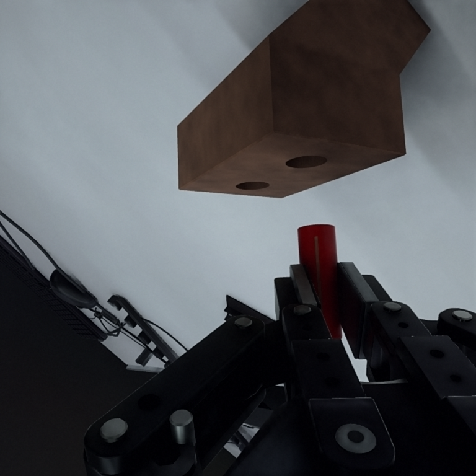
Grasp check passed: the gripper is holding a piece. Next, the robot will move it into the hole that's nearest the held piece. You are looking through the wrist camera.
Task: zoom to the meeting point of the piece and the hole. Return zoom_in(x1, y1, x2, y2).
zoom_in(200, 100, 440, 340)
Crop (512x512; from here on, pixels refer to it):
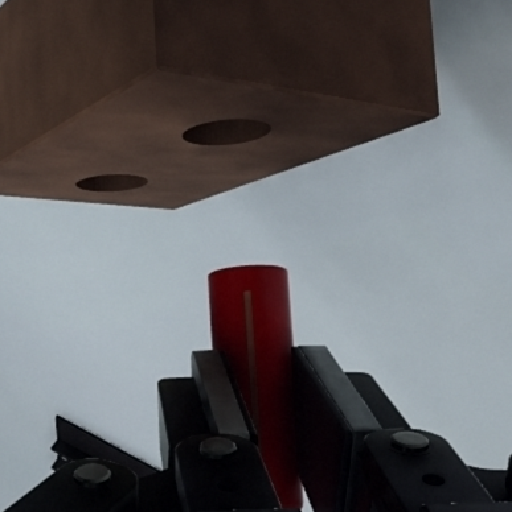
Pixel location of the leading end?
[247, 272]
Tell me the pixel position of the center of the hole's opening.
[226, 132]
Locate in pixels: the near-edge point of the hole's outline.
[225, 119]
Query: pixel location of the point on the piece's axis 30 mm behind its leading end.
[257, 427]
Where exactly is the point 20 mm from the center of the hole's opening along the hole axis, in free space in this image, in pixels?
[232, 237]
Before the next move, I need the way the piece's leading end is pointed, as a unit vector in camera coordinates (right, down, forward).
[-0.03, -0.98, 0.17]
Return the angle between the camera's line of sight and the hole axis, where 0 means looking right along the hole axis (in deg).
74°
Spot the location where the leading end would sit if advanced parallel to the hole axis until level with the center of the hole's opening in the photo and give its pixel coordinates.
[239, 146]
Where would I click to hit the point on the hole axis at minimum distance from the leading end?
[234, 265]
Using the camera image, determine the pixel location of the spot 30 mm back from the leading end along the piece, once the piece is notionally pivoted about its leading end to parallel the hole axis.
[256, 427]
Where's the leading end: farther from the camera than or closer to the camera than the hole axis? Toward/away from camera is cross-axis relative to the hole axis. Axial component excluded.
Farther
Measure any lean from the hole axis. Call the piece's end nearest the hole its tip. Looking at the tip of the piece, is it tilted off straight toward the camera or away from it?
Away
